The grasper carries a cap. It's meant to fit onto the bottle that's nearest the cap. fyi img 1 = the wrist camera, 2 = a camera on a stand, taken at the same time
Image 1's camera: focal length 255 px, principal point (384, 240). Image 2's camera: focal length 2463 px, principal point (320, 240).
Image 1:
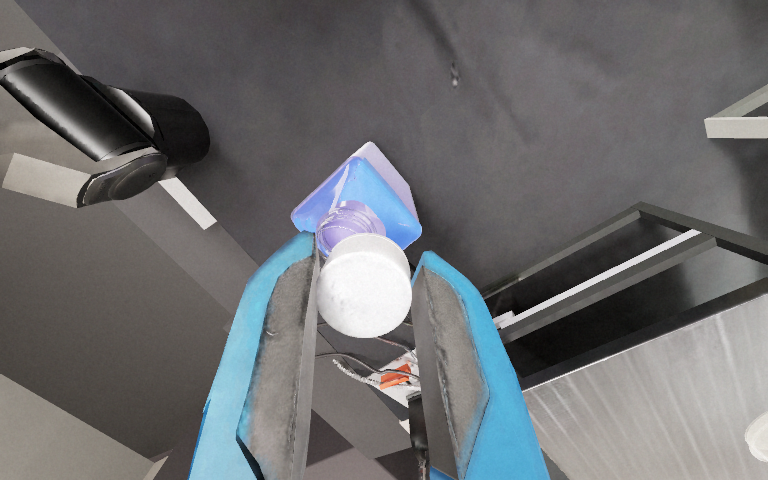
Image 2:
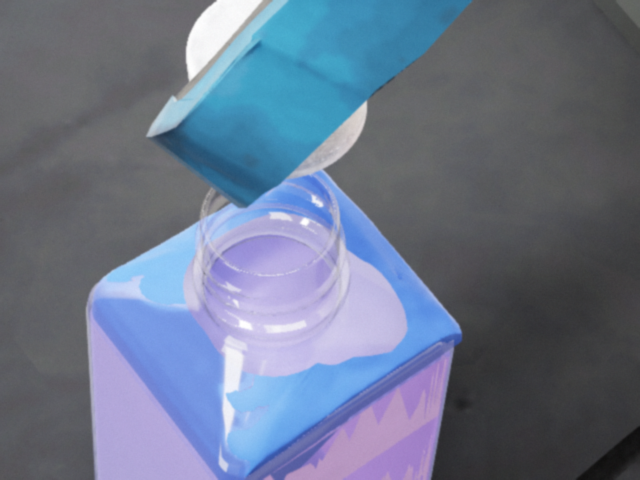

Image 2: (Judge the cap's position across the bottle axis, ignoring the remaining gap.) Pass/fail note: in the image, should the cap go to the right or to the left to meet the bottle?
To the left

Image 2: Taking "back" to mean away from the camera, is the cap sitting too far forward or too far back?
too far back

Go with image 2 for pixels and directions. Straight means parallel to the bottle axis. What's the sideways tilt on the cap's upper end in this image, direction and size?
Left, 7°

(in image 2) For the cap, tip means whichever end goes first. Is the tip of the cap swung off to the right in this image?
Yes.

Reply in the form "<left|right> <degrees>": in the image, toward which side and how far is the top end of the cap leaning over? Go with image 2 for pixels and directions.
left 7
